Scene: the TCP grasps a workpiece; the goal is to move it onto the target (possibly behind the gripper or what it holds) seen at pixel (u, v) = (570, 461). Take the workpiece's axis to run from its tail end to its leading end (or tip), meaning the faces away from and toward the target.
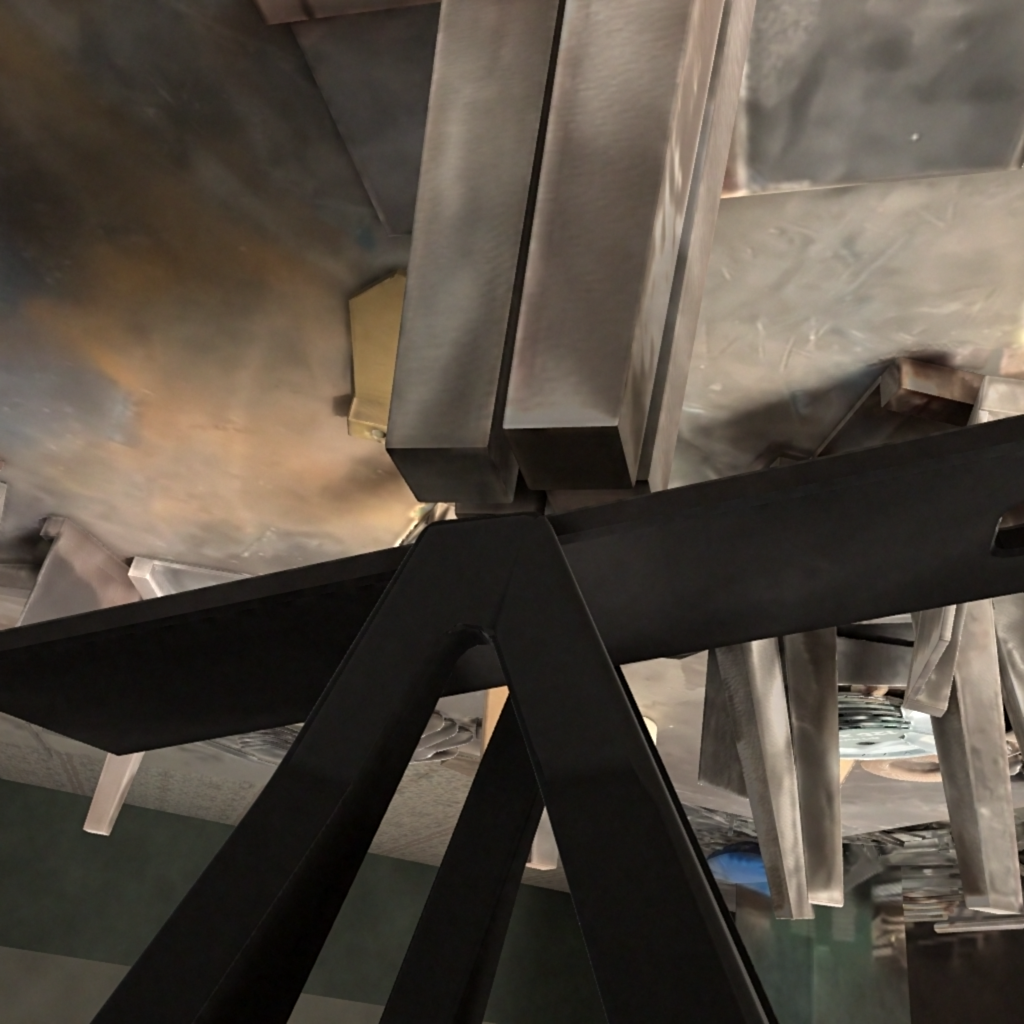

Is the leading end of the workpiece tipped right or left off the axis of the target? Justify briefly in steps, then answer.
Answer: Leading end at (518, 597)
10 mm back along its center line: (525, 667)
If it were straight, that would be at (508, 667)
The difference has a component of 17.4 px right
At about 7.69 px/mm, that's 17.4 / 7.69 = 2.3 mm
Its tail end leans asin(2.3 / 10) = 13° that way, so its leading end points left
=> left
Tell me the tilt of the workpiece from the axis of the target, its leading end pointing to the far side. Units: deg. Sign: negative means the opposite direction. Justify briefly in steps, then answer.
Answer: If it were straight, the workpiece would be seen about 67° from end-on
It's seen about 65° from end-on
Its tail end leans 67 - 65 = 2° to the near side, so its leading end points to the far side
=> 2
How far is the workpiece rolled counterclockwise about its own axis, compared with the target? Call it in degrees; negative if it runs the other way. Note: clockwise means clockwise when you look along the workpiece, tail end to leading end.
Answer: 1
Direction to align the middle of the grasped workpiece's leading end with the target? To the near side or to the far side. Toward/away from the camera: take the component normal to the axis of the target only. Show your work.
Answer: Leading end at (518, 597), target at (570, 461)
Gap along the axis ≈ 20.1 mm
Pushed straight on, it lands at (537, 472)
Its miss has a component of 15.5 px to the far side
Scale that way ≈ 3.66 px/mm
Offset = 15.5 / 3.66 = 4.2 mm
=> near side
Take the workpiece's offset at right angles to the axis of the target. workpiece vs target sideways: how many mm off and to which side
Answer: 4.4 mm, left
